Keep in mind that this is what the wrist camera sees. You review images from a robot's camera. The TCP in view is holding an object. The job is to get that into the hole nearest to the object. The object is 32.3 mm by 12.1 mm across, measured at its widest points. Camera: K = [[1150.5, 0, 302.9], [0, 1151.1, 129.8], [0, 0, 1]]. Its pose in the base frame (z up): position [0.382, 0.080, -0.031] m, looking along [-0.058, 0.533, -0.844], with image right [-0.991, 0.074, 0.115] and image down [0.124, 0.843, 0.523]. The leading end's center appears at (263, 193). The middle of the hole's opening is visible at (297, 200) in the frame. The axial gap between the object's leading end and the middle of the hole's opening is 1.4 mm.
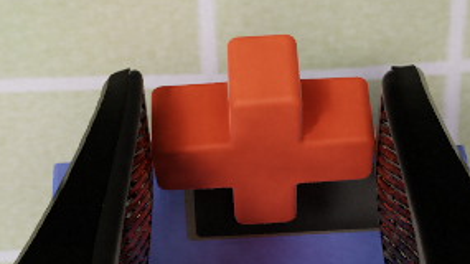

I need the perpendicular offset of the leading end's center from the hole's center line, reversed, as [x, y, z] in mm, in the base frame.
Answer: [-5.4, 0.7, 0.7]

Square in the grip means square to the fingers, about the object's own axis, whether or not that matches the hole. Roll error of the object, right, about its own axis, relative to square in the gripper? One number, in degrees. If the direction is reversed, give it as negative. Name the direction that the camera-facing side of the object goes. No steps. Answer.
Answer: 2

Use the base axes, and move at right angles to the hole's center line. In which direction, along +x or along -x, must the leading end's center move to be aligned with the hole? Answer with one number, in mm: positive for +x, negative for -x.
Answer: -5

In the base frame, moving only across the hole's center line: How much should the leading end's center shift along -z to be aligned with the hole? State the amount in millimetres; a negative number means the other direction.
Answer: -1

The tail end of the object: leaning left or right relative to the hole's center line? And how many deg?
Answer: 1° left

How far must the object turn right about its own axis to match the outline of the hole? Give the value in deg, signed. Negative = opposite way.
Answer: 1

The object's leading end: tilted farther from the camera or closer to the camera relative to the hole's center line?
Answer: Farther

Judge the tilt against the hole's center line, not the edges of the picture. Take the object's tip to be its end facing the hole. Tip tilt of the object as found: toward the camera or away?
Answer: As found, the tip is tilted 8° away from the camera.

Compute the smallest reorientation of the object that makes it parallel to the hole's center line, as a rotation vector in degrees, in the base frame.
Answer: [8, -1, -2]

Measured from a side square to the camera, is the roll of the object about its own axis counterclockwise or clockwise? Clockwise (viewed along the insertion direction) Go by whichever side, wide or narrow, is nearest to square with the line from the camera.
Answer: Counterclockwise

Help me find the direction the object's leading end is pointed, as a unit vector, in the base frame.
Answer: [0.05, 0.92, -0.40]
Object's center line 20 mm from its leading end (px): (263, 121)
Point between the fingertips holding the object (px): (262, 124)
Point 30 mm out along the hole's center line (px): (307, 67)
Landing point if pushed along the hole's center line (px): (263, 198)
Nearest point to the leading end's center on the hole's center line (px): (297, 194)
